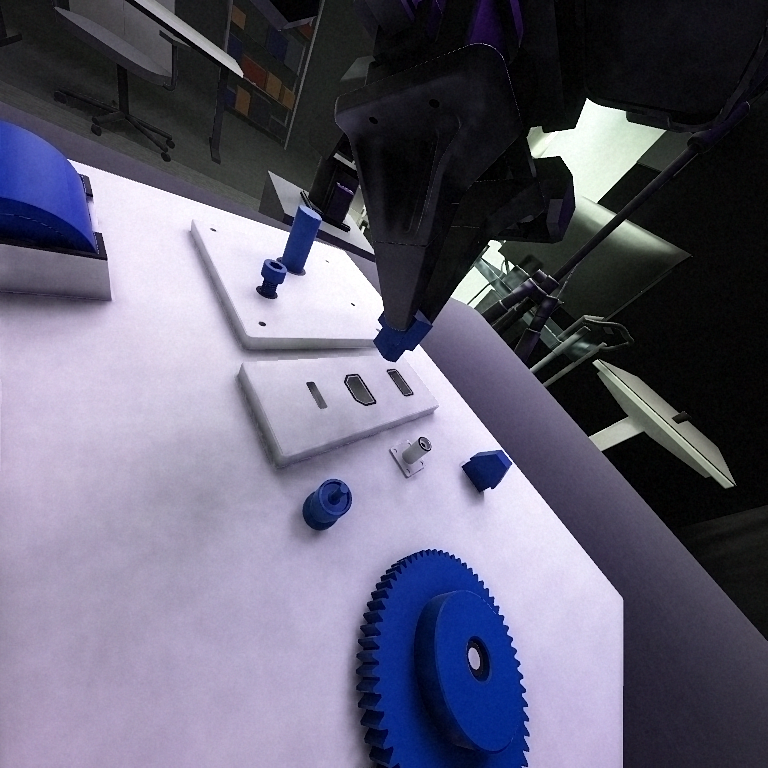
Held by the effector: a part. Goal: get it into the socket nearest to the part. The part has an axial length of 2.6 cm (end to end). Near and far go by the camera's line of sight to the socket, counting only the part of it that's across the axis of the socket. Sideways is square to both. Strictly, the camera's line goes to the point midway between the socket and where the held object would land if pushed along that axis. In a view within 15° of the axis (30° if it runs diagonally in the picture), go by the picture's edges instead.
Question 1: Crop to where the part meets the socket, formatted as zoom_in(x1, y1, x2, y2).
zoom_in(320, 310, 420, 410)
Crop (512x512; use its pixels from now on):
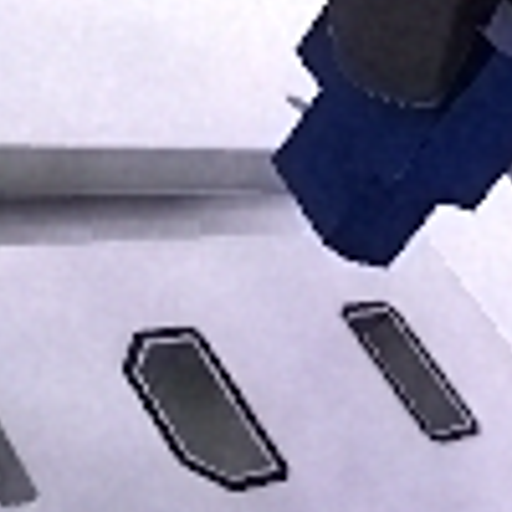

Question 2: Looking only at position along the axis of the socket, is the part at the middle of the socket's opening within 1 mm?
No
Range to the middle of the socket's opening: 14.7 cm
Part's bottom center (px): (324, 207)

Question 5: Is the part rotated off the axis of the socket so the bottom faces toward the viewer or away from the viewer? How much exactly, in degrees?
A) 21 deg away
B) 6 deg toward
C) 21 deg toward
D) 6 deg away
B

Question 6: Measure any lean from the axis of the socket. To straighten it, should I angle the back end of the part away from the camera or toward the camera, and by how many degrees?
Toward the camera, 6 degrees

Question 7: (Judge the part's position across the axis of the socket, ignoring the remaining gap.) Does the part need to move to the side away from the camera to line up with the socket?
No

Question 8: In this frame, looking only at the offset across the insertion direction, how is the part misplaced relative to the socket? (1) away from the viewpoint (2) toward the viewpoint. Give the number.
1
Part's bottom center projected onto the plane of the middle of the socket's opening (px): (200, 375)
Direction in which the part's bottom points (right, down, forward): [-0.55, 0.67, 0.49]
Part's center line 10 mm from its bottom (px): (380, 132)
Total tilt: 6 deg
